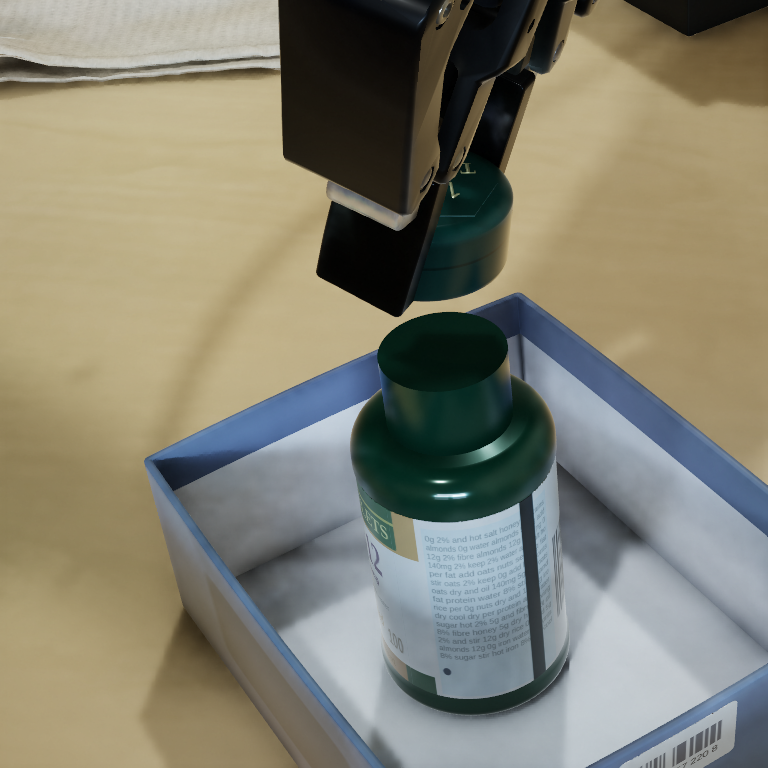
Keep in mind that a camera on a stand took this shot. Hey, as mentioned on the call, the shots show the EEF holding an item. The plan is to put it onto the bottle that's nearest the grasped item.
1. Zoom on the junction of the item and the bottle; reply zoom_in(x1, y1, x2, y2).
zoom_in(310, 110, 620, 420)
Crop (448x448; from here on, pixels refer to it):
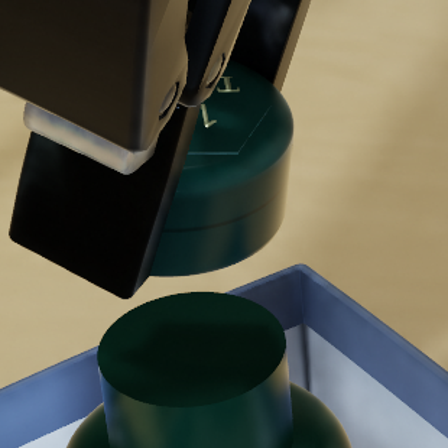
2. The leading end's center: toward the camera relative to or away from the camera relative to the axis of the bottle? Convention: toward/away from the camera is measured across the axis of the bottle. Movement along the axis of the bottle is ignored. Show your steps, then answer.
Leading end at (160, 204), bottle at (191, 347)
Gap along the axis ≈ 26.2 mm
Pushed straight on, it lands at (176, 336)
Its miss has a component of 12.5 px away from the camera
Scale that way ≈ 3.67 px/mm
Offset = 12.5 / 3.67 = 3.4 mm
=> away
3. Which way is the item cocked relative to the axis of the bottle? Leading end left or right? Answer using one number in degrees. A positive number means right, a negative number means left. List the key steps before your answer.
Leading end at (160, 204)
10 mm back along its center line: (162, 151)
If it were straight, that would be at (154, 151)
The difference has a component of 8.4 px right
At about 6.45 px/mm, that's 8.4 / 6.45 = 1.3 mm
Its top leans asin(1.3 / 10) = 7° that way, so its leading end points left
=> -7
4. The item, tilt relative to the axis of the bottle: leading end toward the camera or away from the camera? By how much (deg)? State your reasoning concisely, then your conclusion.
Leading end at (160, 204)
10 mm back along its center line: (162, 151)
If it were straight, that would be at (154, 151)
The difference has a component of 0.9 px toward the camera
At about 3.47 px/mm, that's 0.9 / 3.47 = 0.3 mm
Its top leans asin(0.3 / 10) = 2° that way, so its leading end points away from the camera
=> 2° away
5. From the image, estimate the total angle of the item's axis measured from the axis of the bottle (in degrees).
8
